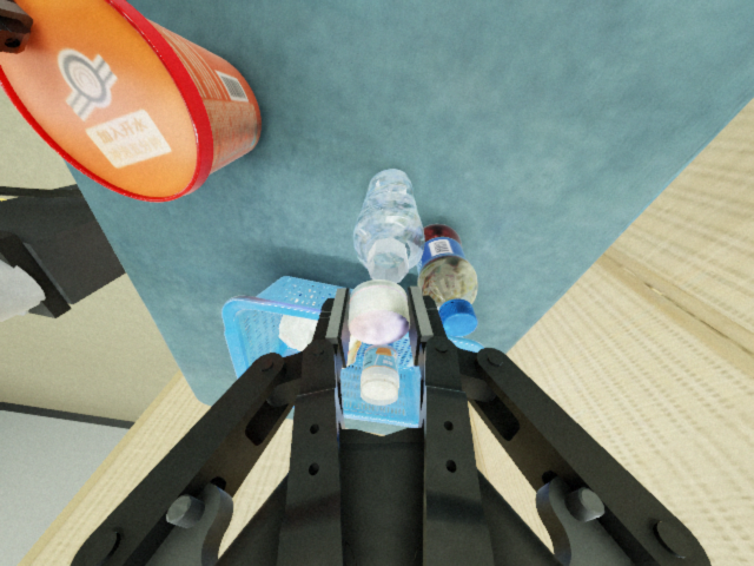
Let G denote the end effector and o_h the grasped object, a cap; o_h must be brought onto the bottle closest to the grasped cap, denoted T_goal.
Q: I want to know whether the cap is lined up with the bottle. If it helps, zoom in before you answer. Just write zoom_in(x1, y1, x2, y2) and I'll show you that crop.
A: zoom_in(330, 240, 450, 360)
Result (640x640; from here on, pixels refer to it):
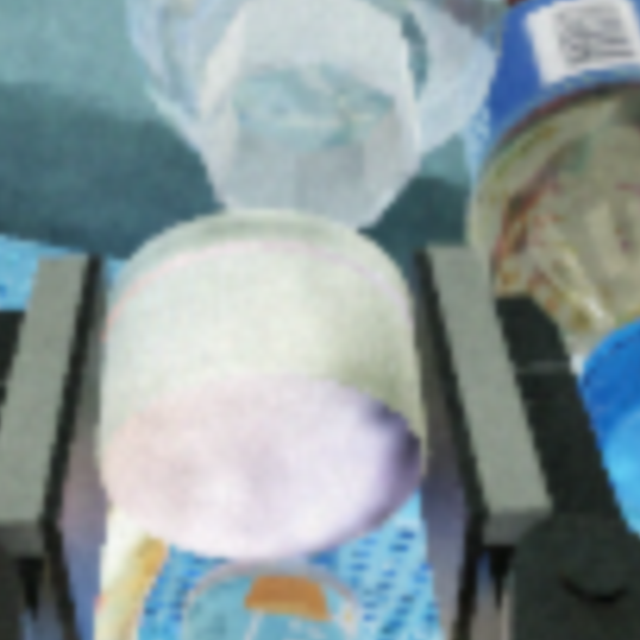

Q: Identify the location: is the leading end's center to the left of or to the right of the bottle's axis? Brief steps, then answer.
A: Leading end at (258, 317), bottle at (308, 149)
Gap along the axis ≈ 23.1 mm
Pushed straight on, it lands at (268, 191)
Its miss has a component of 37.4 px to the left
Scale that way ≈ 8.3 px/mm
Offset = 37.4 / 8.3 = 4.5 mm
=> Left

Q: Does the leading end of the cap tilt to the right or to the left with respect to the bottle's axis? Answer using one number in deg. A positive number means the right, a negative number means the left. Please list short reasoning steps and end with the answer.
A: Leading end at (258, 317)
20 mm back along its center line: (263, 478)
If it were straight, that would be at (247, 460)
The difference has a component of 16.9 px to the right
At about 10.59 px/mm, that's 16.9 / 10.59 = 1.6 mm
Its rear end leans asin(1.6 / 20) = 5° that way, so its leading end points to the left
=> -5

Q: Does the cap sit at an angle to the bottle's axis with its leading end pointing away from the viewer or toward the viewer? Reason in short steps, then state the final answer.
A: Leading end at (258, 317)
20 mm back along its center line: (263, 478)
If it were straight, that would be at (247, 460)
The difference has a component of 18.9 px away from the viewer
At about 7.25 px/mm, that's 18.9 / 7.25 = 2.6 mm
Its rear end leans asin(2.6 / 20) = 7° that way, so its leading end points toward the viewer
=> Toward

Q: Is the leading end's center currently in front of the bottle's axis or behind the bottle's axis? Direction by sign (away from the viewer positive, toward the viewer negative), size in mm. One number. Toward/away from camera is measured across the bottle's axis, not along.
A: +6.4
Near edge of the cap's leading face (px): (264, 207)
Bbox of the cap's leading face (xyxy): [106, 207, 409, 409]
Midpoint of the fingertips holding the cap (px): (260, 356)
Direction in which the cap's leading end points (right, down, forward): [-0.02, -0.70, 0.71]
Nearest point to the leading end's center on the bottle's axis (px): (304, 273)
